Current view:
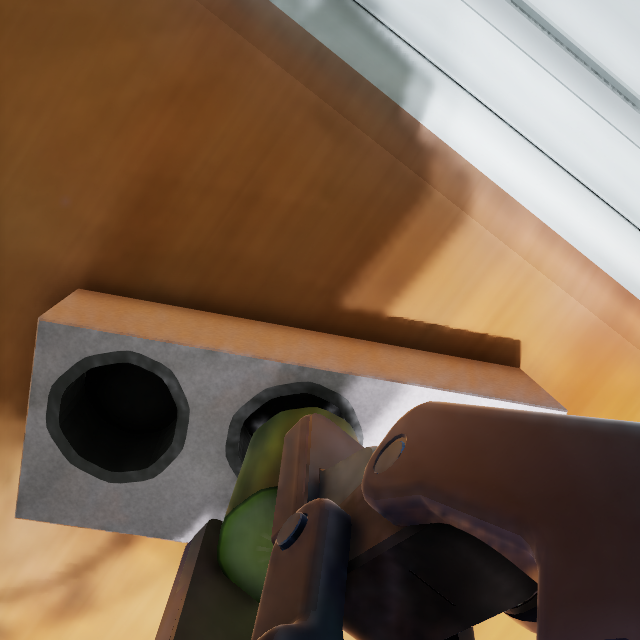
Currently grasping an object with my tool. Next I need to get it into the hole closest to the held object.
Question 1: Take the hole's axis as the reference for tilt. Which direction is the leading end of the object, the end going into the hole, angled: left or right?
right
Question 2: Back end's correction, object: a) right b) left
a
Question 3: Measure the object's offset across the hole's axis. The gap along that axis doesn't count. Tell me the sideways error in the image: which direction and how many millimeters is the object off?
Right, 1.9 mm
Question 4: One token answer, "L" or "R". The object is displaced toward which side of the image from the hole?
R
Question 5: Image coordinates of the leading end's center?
(305, 461)
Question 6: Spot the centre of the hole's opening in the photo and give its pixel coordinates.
(296, 446)
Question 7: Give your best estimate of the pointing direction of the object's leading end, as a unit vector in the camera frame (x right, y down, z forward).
[0.03, -0.22, 0.98]
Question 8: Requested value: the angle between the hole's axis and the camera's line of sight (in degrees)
23.7°
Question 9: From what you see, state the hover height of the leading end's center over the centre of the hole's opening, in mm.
8.8 mm
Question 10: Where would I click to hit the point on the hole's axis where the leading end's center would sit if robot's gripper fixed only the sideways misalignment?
(297, 462)
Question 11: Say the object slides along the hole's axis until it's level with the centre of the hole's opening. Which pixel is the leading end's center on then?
(303, 446)
